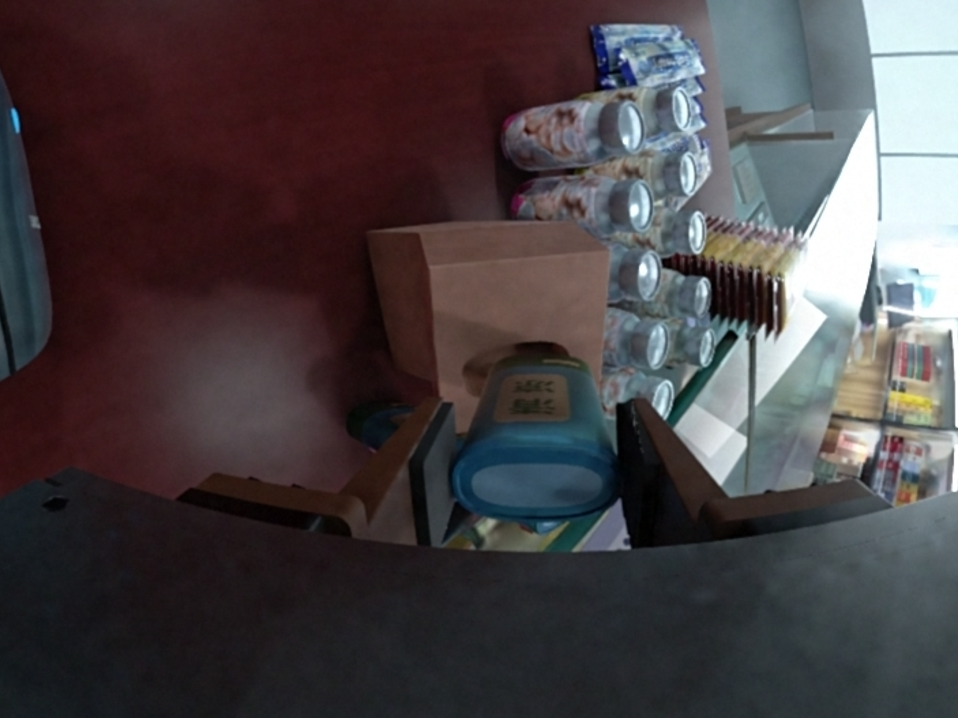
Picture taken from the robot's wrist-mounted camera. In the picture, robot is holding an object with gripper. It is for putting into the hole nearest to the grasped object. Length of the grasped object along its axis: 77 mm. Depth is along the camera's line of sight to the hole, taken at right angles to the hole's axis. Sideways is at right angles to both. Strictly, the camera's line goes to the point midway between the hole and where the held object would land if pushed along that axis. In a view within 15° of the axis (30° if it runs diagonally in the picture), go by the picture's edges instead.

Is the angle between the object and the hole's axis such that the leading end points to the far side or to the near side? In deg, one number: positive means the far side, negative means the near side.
+21
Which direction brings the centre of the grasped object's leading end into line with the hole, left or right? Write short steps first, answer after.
Leading end at [540, 380], hole at [517, 370]
Gap along the axis ≈ 7.5 mm
Pushed straight in, it lands at [534, 370]
Its miss has a component of 16.0 px right
Scale that way ≈ 2.61 px/mm
Offset = 16.0 / 2.61 = 6.1 mm
So: left
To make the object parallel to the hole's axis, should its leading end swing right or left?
left
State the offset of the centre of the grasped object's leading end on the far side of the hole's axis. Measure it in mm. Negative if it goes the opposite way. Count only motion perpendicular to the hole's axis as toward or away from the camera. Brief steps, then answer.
Leading end at [540, 380], hole at [517, 370]
Gap along the axis ≈ 7.5 mm
Pushed straight in, it lands at [534, 370]
Its miss has a component of 7.5 px to the far side
Scale that way ≈ 2.1 px/mm
Offset = 7.5 / 2.1 = 3.6 mm
So: +3.6
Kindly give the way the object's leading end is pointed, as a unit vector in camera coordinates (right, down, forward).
[0.00, -0.10, 1.00]
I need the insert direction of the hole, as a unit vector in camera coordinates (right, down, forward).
[-0.31, -0.34, 0.89]
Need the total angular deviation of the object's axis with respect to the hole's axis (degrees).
23°
